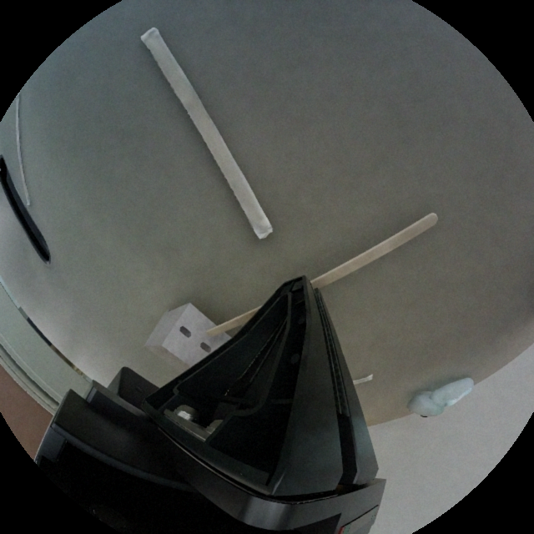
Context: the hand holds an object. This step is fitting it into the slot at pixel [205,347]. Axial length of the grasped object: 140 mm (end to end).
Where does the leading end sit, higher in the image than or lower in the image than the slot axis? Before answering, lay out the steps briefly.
Leading end at (207, 334), slot at (205, 347)
Gap along the axis ≈ 4.2 mm
Pushed straight in, it lands at (204, 334)
Its miss has a component of 12.6 px toward the top of the picture
Scale that way ≈ 1.49 px/mm
Offset = 12.6 / 1.49 = 8.5 mm
Answer: higher
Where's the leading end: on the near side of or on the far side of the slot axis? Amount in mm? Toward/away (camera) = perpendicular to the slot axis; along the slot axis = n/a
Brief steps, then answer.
Leading end at (207, 334), slot at (205, 347)
Gap along the axis ≈ 4.2 mm
Pushed straight in, it lands at (204, 334)
Its miss has a component of 0.1 px to the far side
Scale that way ≈ 1.3 px/mm
Offset = 0.1 / 1.3 = 0.1 mm
Answer: far side, 0.1 mm
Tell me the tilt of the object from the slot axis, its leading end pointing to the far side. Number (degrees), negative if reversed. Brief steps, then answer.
Leading end at (207, 334)
50 mm back along its center line: (266, 308)
If it were straight, that would be at (260, 326)
The difference has a component of 10.6 px to the far side
At about 1.45 px/mm, that's 10.6 / 1.45 = 7.3 mm
Its rear end leans asin(7.3 / 50) = 8° that way, so its leading end points to the near side
Answer: -8
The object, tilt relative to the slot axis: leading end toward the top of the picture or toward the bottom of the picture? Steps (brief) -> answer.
Leading end at (207, 334)
50 mm back along its center line: (266, 308)
If it were straight, that would be at (260, 326)
The difference has a component of 18.2 px toward the top of the picture
At about 2.04 px/mm, that's 18.2 / 2.04 = 8.9 mm
Its rear end leans asin(8.9 / 50) = 10° that way, so its leading end points toward the bottom of the picture
Answer: down
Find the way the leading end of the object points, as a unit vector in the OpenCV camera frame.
[-0.77, 0.46, 0.45]
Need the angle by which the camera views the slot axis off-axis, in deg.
29°
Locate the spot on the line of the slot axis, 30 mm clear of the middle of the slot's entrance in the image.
(232, 346)
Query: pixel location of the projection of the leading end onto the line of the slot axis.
(208, 347)
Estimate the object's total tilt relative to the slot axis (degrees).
13°
